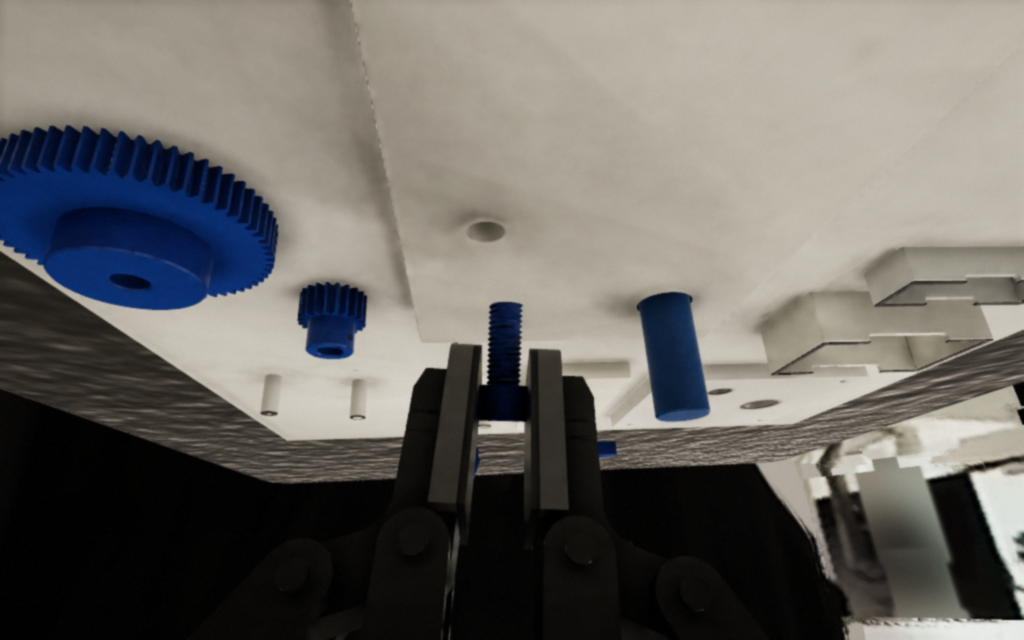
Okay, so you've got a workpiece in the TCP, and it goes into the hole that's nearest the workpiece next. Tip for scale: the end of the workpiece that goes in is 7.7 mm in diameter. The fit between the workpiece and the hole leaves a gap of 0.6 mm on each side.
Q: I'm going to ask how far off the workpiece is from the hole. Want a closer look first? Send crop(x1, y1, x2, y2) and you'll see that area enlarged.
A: crop(390, 200, 670, 480)
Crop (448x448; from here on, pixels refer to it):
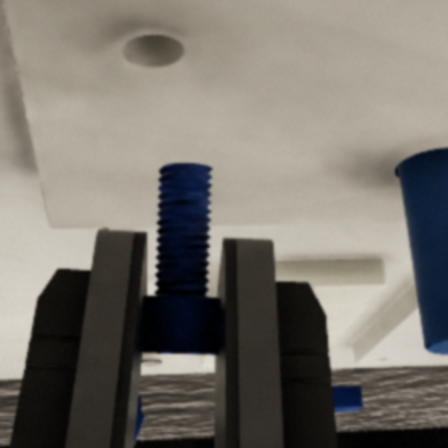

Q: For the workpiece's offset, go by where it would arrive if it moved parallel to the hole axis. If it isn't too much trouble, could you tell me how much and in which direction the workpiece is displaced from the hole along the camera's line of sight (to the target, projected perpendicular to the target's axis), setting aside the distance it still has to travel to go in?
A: 4.1 mm away from the camera

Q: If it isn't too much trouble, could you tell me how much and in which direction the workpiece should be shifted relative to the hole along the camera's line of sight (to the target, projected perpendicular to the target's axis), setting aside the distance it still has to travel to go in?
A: 4.1 mm toward the camera

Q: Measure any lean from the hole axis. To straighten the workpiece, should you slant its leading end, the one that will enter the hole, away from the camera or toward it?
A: away

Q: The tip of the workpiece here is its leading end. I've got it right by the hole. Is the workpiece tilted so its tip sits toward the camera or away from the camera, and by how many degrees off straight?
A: Tip toward the camera, 13°

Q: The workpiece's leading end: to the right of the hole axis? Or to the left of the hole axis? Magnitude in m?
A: Right, 0.0041 m

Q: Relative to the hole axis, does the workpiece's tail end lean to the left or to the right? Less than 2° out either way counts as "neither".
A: Left

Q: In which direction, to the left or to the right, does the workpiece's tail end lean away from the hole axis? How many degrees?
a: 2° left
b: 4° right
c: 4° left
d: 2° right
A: c
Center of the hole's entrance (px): [152, 53]
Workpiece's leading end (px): [185, 167]
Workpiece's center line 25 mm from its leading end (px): [180, 342]
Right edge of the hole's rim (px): [183, 51]
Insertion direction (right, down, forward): [-0.05, -0.92, 0.39]
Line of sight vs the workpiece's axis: 79°
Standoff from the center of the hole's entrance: 0.0170 m
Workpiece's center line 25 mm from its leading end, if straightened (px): [193, 337]
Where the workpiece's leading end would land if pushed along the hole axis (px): [180, 66]
